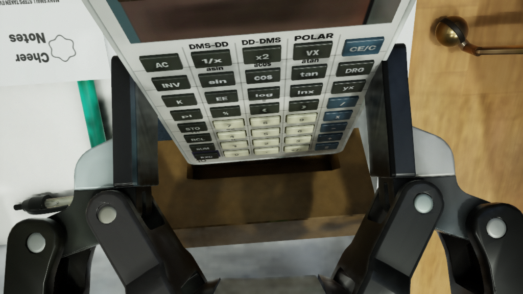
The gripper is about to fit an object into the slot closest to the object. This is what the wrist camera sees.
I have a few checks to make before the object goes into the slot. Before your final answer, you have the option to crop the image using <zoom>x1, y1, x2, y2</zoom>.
<zoom>110, 0, 390, 280</zoom>
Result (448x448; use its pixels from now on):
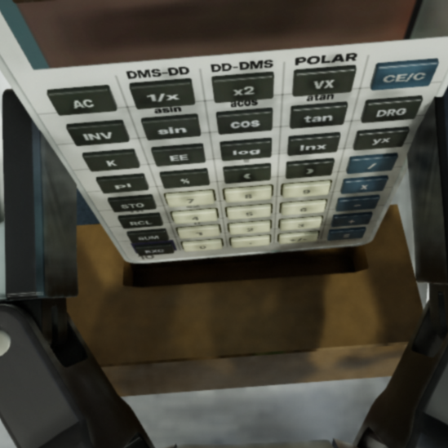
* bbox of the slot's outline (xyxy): [122, 227, 369, 288]

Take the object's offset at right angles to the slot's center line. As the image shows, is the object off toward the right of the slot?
Yes

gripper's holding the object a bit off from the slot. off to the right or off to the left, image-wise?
to the right
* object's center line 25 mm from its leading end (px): x=245, y=204

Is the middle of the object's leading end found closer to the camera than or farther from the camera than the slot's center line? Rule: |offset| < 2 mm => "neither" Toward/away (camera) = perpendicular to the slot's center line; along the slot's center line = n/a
neither
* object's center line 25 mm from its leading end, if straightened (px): x=247, y=187

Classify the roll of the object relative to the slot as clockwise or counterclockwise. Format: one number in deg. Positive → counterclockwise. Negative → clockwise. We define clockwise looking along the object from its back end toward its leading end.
0

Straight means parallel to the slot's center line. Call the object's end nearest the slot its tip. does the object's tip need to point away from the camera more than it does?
no

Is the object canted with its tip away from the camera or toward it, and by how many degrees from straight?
Tip away from the camera, 11°
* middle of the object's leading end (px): x=247, y=238
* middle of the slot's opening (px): x=244, y=257

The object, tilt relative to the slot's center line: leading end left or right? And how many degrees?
1 degree right

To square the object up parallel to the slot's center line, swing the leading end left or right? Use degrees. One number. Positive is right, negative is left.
-1
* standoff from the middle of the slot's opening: 12 mm
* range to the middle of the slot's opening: 19.4 cm
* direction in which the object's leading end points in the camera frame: [0.03, 0.35, 0.94]
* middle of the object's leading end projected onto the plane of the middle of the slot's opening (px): x=247, y=258
